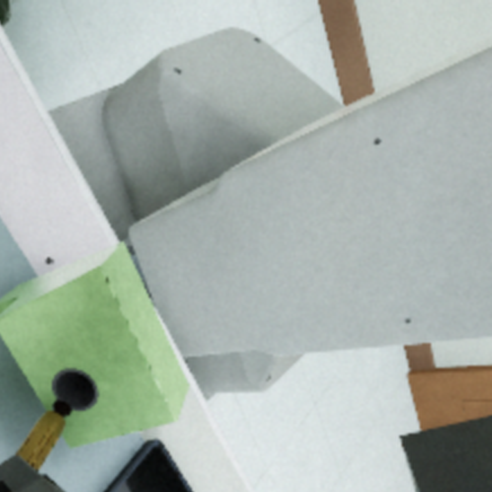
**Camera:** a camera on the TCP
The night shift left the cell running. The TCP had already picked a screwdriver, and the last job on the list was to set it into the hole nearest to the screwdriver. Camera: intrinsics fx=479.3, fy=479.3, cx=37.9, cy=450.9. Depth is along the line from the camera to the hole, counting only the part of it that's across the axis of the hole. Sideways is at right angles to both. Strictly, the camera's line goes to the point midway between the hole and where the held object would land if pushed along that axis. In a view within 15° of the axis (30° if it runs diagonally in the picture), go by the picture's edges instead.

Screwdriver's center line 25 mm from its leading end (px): (32, 454)
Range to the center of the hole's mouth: 18.7 cm
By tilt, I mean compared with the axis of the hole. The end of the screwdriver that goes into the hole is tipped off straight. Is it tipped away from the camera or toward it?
toward
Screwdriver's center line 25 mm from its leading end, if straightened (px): (38, 443)
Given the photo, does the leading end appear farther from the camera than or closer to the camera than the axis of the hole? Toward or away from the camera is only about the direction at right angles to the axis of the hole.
Farther
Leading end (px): (63, 406)
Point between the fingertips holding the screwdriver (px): (17, 476)
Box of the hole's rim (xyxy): [55, 371, 94, 408]
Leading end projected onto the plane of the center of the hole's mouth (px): (64, 405)
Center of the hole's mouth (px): (74, 390)
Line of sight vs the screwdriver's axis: 57 degrees
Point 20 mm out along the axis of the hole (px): (55, 418)
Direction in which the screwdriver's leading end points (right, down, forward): [0.49, -0.75, 0.45]
